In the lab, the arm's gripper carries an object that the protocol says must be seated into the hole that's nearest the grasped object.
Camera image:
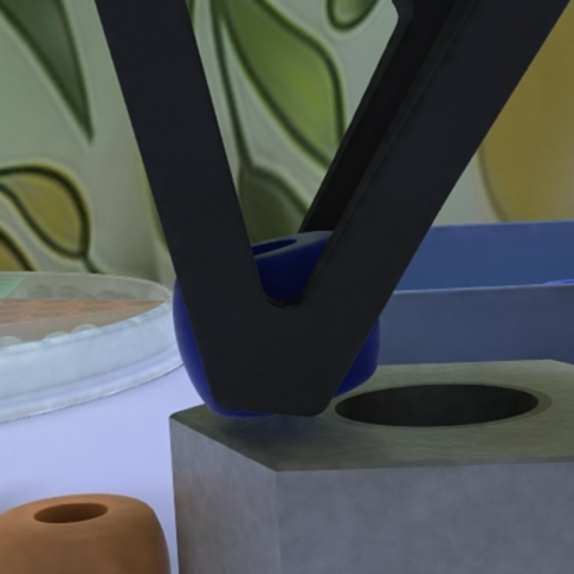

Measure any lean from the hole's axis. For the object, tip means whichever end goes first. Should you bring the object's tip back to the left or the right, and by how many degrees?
The left, 11°
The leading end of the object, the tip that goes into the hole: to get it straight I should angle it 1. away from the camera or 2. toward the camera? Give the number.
2
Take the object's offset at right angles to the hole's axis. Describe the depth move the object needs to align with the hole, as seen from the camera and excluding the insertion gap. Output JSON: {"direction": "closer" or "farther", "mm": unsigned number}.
{"direction": "farther", "mm": 5}
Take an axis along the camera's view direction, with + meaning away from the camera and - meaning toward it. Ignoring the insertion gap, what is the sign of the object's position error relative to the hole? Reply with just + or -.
-
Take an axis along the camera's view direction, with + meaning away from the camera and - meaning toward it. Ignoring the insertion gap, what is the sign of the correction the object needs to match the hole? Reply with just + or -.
+
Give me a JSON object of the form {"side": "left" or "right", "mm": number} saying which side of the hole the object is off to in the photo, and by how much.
{"side": "left", "mm": 20}
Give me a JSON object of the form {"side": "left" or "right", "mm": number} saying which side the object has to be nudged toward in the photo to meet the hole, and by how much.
{"side": "right", "mm": 20}
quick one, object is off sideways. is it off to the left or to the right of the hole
to the left
